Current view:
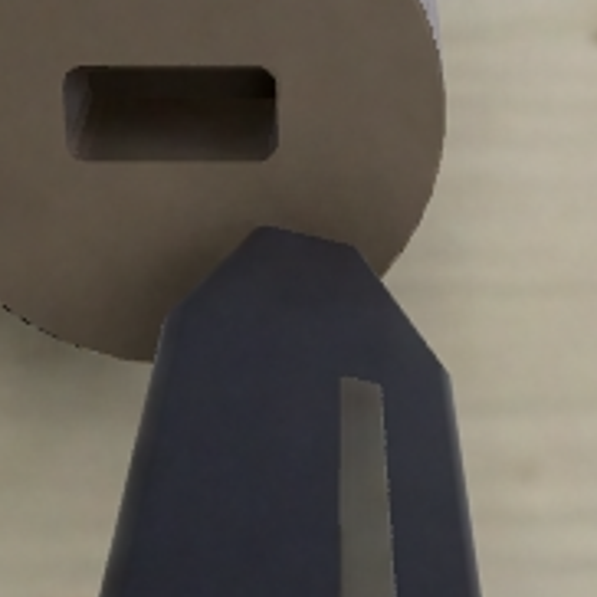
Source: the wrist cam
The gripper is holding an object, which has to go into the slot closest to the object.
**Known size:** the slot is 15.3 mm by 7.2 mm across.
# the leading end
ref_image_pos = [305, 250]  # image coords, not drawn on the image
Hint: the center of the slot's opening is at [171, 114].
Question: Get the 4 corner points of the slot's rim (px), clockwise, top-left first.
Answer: [61, 65], [276, 66], [278, 161], [66, 162]
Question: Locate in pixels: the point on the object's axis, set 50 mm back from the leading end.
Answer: [290, 569]
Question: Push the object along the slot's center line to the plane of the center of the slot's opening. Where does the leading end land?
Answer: [306, 229]
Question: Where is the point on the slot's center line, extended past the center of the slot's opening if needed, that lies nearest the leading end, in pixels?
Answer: [166, 133]
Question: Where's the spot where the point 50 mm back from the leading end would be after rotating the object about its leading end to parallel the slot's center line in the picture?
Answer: [284, 553]
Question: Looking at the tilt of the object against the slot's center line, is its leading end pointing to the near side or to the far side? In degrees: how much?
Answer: near side, 1 degree
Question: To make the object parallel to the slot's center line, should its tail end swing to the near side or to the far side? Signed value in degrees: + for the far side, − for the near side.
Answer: -1
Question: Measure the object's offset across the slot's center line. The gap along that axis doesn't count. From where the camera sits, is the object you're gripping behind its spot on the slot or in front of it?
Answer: Behind
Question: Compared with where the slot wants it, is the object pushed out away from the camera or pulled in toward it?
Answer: Pushed out
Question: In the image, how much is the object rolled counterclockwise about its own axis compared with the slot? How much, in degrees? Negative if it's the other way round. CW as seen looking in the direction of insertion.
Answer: -15
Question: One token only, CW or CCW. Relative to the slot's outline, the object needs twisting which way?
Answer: CCW
